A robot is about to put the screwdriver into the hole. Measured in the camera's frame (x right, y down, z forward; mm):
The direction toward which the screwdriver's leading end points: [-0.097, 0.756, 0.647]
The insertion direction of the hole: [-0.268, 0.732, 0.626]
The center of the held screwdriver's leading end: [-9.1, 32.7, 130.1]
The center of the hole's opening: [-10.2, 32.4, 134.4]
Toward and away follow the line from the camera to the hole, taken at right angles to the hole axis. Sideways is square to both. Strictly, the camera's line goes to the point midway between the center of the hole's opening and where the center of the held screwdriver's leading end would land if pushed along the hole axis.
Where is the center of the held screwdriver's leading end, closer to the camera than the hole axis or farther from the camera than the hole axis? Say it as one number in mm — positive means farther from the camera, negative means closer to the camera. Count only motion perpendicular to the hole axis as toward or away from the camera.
-3.2
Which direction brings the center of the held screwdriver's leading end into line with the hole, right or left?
Left
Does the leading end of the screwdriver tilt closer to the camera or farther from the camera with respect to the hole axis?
Farther
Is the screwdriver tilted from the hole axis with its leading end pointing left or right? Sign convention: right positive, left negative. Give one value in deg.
9.7
